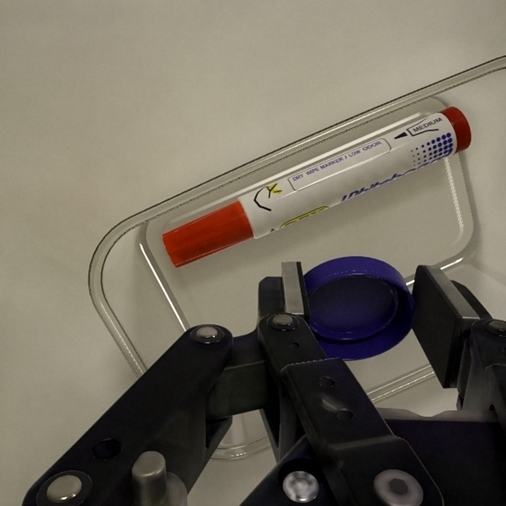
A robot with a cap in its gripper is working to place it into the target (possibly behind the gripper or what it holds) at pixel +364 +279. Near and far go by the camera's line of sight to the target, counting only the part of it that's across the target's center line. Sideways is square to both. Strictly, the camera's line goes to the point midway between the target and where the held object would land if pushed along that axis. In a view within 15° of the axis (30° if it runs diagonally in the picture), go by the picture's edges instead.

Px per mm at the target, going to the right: 2.8
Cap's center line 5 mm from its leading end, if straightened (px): (353, 307)
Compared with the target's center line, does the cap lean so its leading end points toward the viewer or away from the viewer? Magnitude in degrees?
7° toward
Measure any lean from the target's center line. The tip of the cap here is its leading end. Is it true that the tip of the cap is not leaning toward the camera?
No
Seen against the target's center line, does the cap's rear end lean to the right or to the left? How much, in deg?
19° left
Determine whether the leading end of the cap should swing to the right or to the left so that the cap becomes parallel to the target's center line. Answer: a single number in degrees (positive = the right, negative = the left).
-19
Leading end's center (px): (348, 301)
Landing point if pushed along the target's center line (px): (340, 291)
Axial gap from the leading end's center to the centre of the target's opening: 8 mm
